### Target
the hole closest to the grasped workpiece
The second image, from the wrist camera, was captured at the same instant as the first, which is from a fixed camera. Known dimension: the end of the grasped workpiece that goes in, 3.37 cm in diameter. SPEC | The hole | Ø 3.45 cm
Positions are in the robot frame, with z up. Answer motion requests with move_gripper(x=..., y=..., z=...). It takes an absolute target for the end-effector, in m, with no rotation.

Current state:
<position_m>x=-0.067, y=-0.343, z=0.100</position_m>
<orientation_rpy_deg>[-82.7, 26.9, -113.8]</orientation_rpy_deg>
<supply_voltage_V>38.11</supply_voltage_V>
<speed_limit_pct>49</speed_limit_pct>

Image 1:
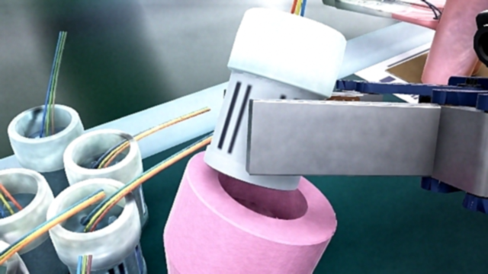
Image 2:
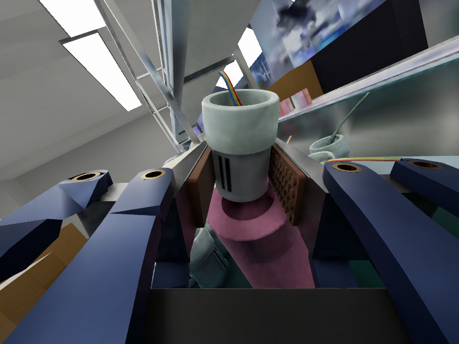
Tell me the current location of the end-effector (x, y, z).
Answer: x=-0.067, y=-0.343, z=0.100

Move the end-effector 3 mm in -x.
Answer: move_gripper(x=-0.070, y=-0.343, z=0.100)
